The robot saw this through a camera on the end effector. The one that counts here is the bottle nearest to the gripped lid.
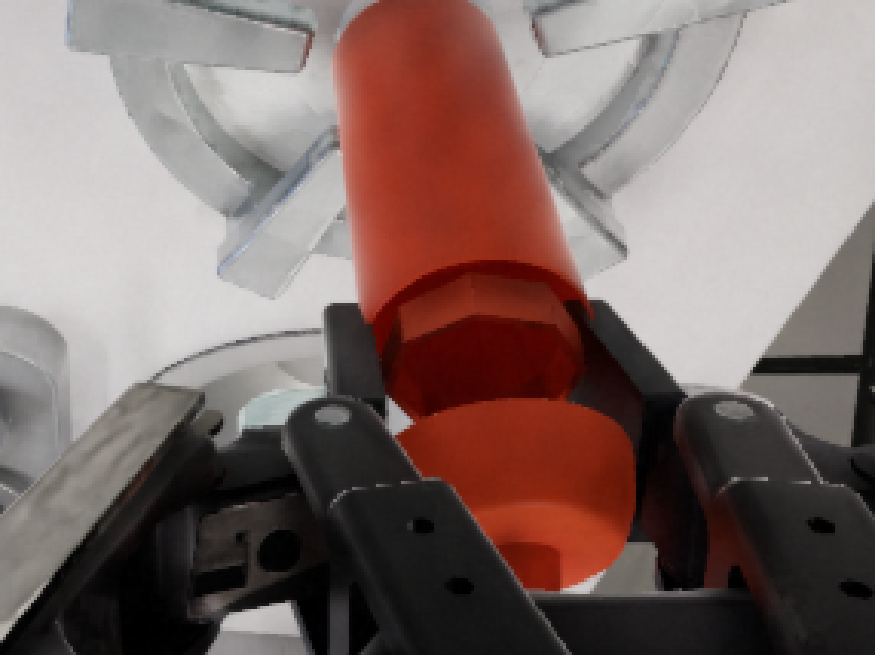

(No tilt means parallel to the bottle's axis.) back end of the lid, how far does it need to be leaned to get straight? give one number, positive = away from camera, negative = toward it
-4°
